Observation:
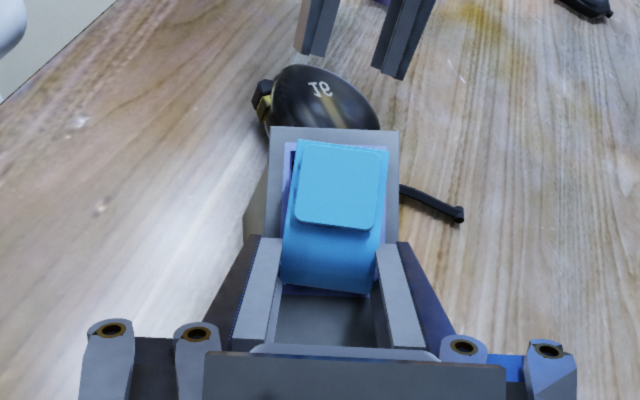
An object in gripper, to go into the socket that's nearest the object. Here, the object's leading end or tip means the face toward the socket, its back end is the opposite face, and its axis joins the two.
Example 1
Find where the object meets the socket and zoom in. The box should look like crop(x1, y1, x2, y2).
crop(220, 120, 460, 360)
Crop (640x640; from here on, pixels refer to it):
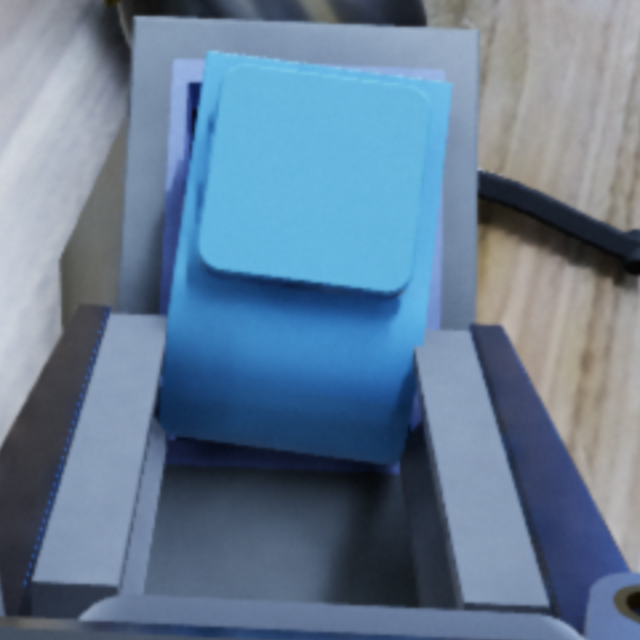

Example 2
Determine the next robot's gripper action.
Twist the object 5 degrees anticlockwise, as seen from its back end. Move the object 2 mm toward the top of the picture. Then slide it straight in.

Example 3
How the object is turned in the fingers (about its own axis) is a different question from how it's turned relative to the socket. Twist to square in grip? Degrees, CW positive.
-5°

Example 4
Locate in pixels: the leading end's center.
(300, 275)

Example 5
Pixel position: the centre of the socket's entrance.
(301, 261)

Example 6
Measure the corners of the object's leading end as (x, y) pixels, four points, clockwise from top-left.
(210, 94), (434, 124), (396, 465), (160, 433)

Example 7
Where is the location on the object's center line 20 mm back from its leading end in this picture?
(306, 246)

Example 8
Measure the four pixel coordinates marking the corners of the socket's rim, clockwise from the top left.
(187, 81), (428, 91), (421, 449), (169, 439)

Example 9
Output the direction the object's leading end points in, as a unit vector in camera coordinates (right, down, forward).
[-0.01, 0.22, 0.98]

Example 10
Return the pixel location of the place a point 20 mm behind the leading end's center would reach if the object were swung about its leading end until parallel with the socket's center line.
(305, 250)

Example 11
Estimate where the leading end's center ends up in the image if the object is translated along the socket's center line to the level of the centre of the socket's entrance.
(300, 276)
